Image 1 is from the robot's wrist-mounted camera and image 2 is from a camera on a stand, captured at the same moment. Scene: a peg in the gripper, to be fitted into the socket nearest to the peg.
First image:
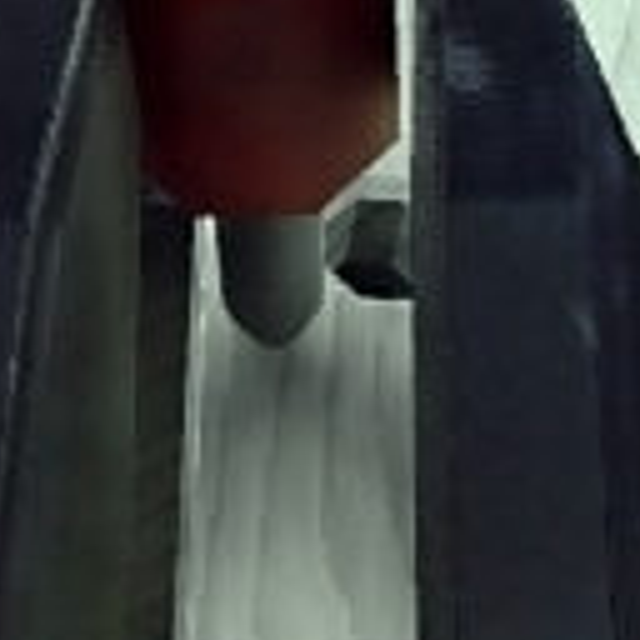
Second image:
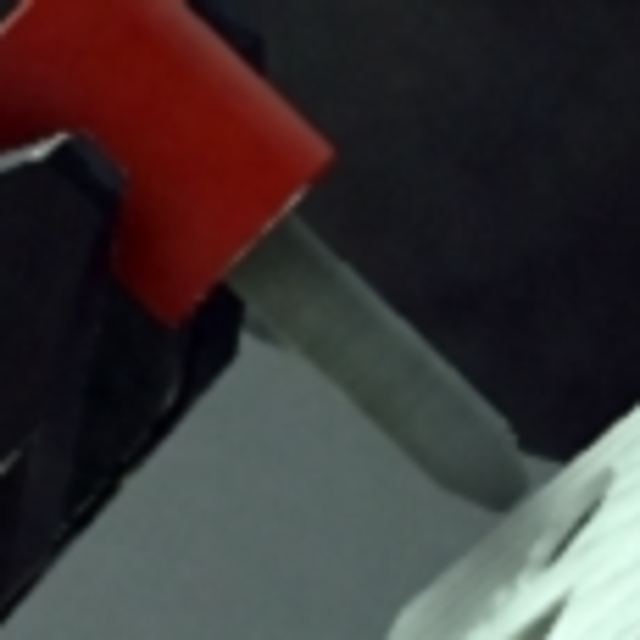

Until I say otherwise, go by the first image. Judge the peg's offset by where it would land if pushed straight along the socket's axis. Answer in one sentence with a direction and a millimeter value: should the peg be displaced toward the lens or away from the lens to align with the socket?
It should be displaced 8.8 mm away from the lens.
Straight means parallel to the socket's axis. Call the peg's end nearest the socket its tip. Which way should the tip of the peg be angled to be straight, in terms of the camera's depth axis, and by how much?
Toward the camera, 3.2°
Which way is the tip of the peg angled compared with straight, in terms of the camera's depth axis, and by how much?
Away from the camera, 3.2°
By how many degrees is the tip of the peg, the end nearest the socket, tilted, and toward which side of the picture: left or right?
8.5° to the right
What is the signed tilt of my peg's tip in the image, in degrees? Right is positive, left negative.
8.5°
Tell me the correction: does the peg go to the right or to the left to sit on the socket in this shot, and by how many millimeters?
To the right, 5.2 millimeters
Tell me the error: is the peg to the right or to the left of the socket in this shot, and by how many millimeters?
To the left, 5.2 millimeters
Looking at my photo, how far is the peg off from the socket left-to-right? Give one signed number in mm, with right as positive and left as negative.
-5.2 mm
